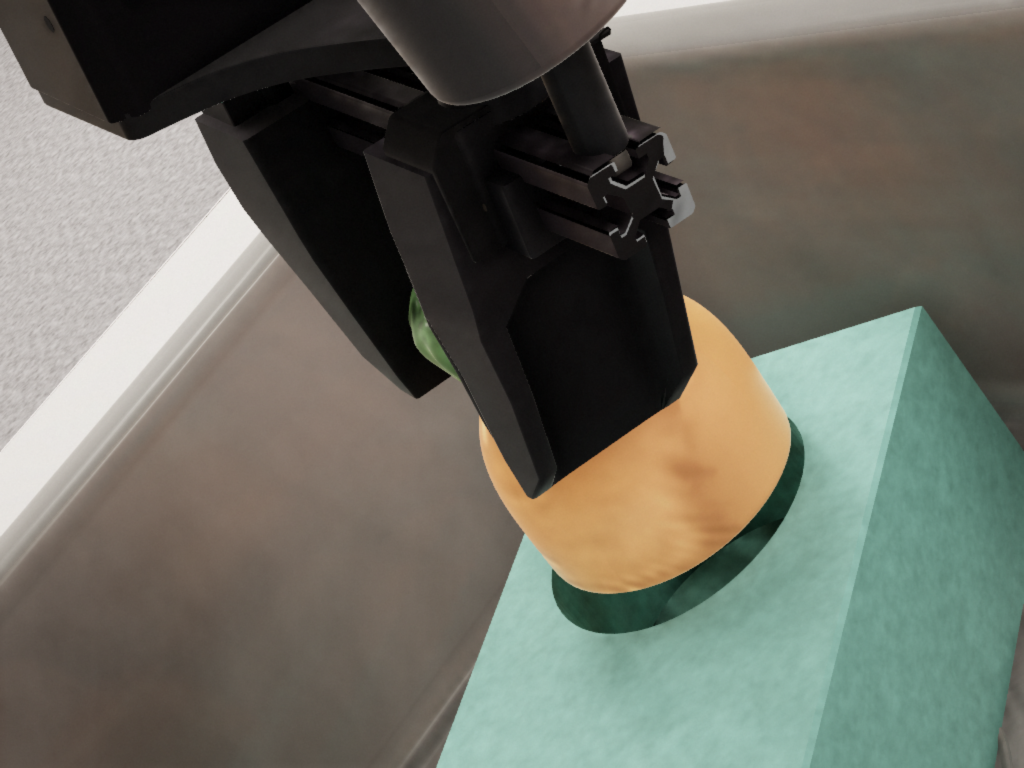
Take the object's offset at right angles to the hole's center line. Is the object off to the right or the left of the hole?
It's off to the right.
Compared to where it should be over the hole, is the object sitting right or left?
right
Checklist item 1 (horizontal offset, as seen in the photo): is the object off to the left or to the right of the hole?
Right
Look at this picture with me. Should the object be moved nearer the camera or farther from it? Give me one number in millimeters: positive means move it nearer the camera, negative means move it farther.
-1.6 mm
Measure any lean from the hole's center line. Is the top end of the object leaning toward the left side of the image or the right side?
Right side
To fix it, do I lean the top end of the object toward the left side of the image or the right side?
Left side
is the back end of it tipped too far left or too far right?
right
